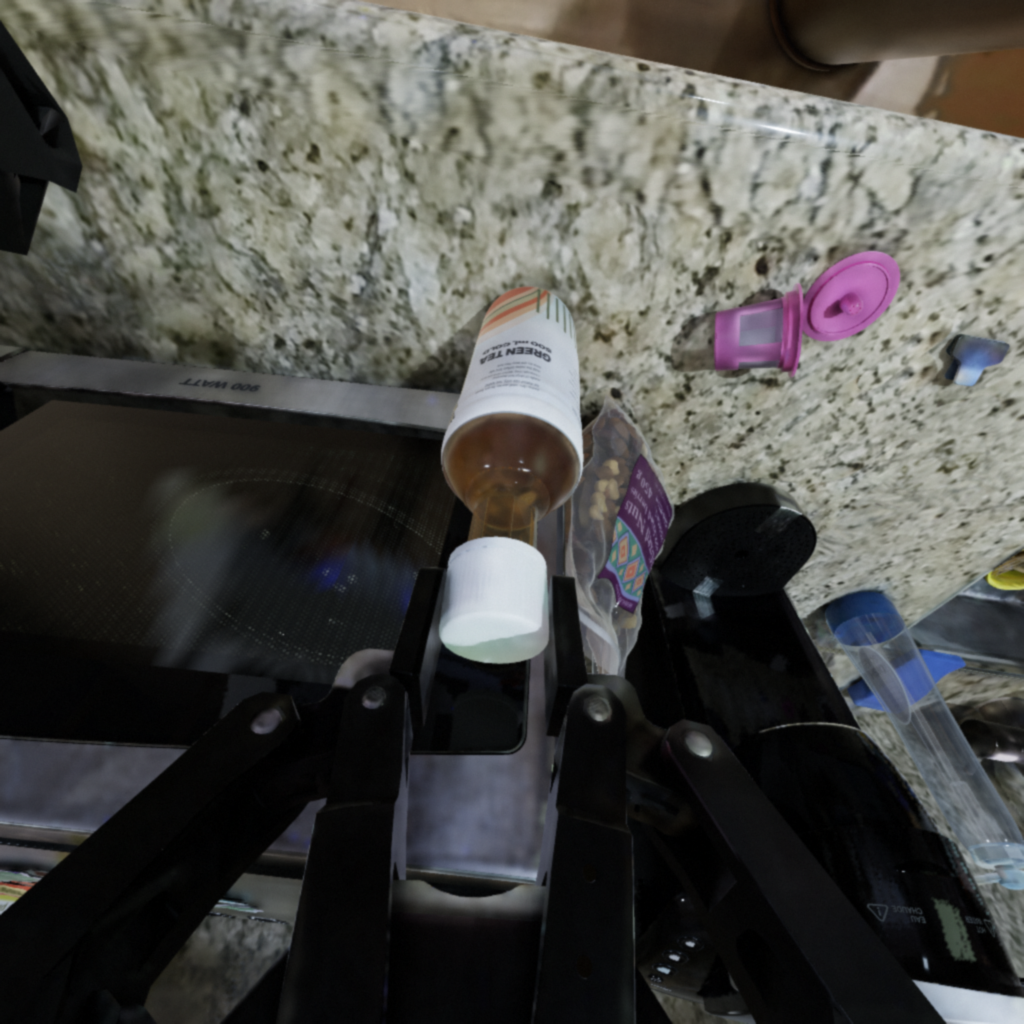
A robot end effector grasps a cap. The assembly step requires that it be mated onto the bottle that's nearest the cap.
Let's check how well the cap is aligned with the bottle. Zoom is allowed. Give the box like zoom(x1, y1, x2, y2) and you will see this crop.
zoom(320, 350, 650, 680)
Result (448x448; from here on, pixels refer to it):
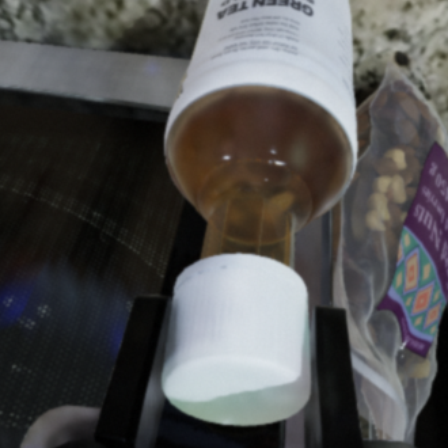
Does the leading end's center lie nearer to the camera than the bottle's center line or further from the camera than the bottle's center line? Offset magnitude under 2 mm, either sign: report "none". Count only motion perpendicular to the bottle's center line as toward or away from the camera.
Nearer
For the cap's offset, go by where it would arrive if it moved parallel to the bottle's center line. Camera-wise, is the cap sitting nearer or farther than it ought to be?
nearer
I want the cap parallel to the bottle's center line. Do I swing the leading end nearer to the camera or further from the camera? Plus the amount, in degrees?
5° further
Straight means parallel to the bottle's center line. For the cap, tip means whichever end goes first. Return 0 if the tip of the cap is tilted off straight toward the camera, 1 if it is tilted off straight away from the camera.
0
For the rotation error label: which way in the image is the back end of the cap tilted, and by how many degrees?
Right, 2°
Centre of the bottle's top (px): [245, 284]
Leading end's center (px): [240, 294]
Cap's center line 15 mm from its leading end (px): [235, 354]
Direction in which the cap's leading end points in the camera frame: [0.05, -0.75, 0.66]
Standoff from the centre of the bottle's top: 16.4 mm
